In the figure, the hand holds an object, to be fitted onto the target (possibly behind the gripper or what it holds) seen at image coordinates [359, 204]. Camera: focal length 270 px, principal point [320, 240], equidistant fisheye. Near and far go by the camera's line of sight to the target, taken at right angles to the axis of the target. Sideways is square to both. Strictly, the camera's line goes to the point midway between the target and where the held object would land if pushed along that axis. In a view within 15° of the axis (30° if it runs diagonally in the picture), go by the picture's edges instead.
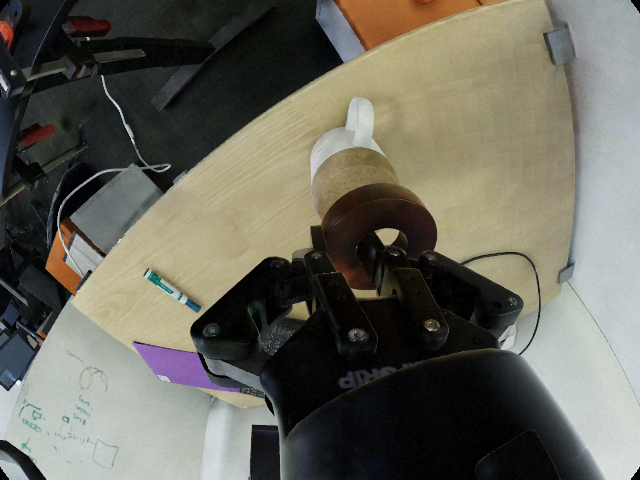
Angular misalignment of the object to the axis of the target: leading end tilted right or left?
left
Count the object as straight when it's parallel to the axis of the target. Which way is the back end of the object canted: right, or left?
It's canted right.
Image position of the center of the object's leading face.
[374, 232]
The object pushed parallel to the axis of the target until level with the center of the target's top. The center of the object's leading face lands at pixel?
[360, 190]
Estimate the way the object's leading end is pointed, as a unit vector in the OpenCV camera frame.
[-0.09, -0.63, 0.77]
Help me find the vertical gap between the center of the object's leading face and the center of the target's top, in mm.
62.8
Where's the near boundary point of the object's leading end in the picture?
[360, 185]
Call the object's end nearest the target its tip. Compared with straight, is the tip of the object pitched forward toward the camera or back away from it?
The tip is pitched forward toward the camera.
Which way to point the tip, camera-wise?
Away from the camera.
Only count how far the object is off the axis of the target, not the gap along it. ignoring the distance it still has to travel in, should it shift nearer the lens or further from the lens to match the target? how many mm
further from the lens, 13.2 mm
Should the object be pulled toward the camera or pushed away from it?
pushed
